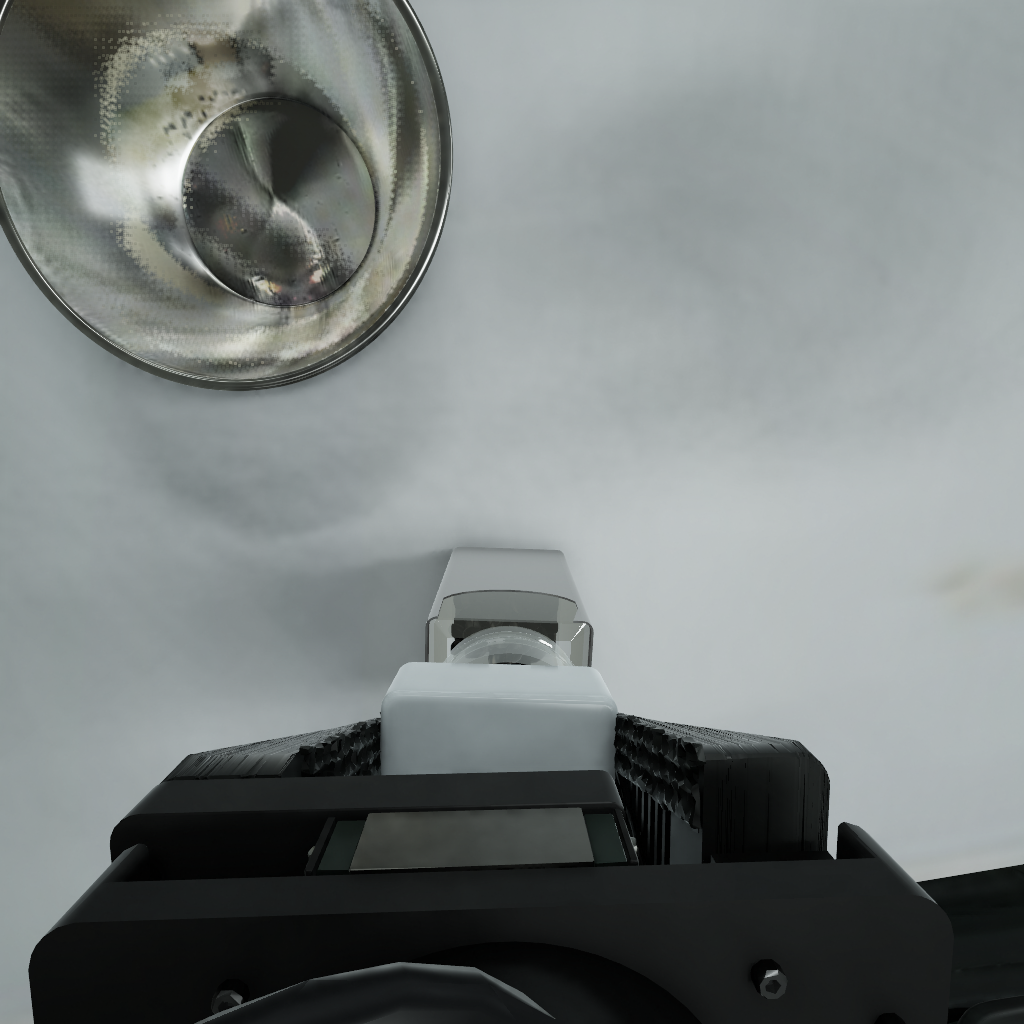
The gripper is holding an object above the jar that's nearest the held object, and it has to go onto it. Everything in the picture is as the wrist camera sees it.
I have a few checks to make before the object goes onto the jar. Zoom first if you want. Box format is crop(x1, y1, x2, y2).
crop(340, 560, 640, 860)
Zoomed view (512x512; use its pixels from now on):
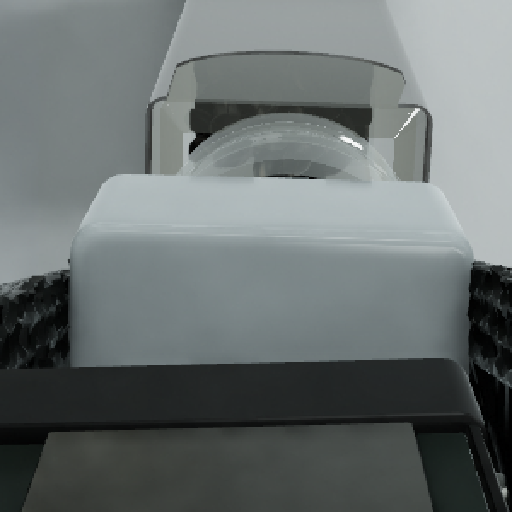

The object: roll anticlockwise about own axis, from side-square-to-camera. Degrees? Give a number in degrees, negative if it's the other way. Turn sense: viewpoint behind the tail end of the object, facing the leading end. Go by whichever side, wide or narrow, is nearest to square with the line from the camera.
-1

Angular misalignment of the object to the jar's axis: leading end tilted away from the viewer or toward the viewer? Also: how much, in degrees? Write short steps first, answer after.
If it were straight, the object would be seen about 34° from end-on
It's seen about 26° from end-on
Its tail end leans 34 - 26 = 8° toward the viewer, so its leading end points away from the viewer
Answer: 8° away

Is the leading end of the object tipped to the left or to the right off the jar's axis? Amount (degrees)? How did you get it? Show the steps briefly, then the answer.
Leading end at (268, 348)
10 mm back along its center line: (268, 378)
If it were straight, that would be at (267, 386)
The difference has a component of 0.4 px to the right
At about 6.22 px/mm, that's 0.4 / 6.22 = 0.1 mm
Its tail end leans asin(0.1 / 10) = 1° that way, so its leading end points to the left
Answer: 1° left

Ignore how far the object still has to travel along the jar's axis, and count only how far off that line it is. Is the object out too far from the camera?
Yes
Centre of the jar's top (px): (285, 288)
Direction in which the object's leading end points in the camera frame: [-0.02, -0.05, 1.00]
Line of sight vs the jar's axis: 31°
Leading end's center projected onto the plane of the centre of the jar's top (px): (269, 292)
